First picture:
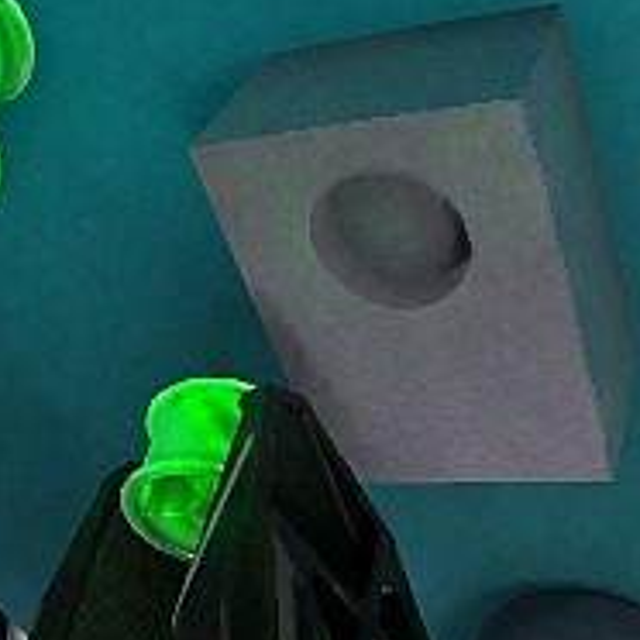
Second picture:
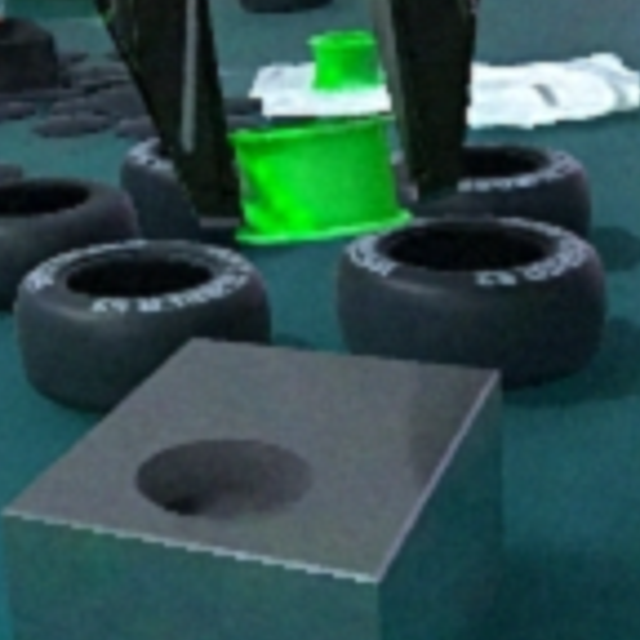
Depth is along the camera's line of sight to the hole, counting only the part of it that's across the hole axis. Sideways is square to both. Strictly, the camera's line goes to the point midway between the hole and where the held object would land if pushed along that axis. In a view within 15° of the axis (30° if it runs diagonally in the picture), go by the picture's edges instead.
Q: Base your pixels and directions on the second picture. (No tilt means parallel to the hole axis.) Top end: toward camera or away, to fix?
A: toward

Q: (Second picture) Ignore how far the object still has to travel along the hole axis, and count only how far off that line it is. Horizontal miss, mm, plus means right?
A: 13.3 mm

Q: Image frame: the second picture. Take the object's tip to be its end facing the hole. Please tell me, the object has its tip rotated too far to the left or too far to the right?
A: Too far to the right.

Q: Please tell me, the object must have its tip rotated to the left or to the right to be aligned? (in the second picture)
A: To the left.
